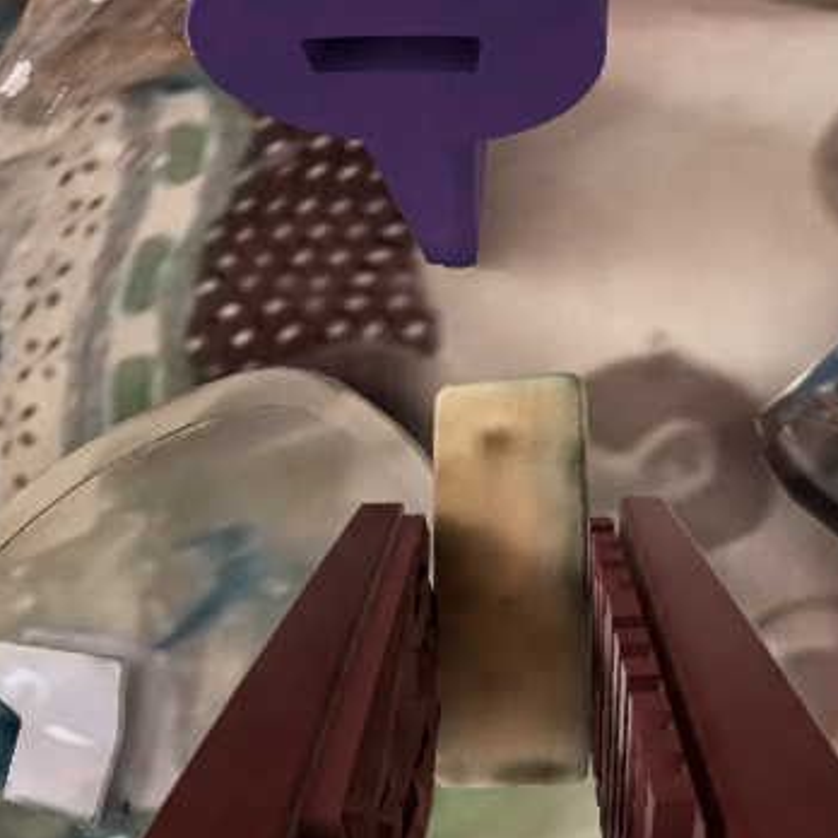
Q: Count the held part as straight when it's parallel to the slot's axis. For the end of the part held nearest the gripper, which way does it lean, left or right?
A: right
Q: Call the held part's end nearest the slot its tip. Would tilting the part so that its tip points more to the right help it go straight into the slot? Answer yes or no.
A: yes
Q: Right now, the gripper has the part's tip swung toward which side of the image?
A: Left
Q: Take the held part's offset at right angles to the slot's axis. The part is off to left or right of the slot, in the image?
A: Right
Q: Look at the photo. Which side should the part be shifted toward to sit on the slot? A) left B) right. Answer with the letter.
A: A
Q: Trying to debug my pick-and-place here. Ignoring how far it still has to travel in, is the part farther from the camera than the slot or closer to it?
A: Farther
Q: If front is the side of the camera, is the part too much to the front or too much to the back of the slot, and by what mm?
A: Too much to the back, 6.4 mm.
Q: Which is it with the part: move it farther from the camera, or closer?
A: Move it closer to the camera, 6.4 mm.
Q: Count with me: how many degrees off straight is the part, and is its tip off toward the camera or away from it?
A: 8 degrees, toward the camera.
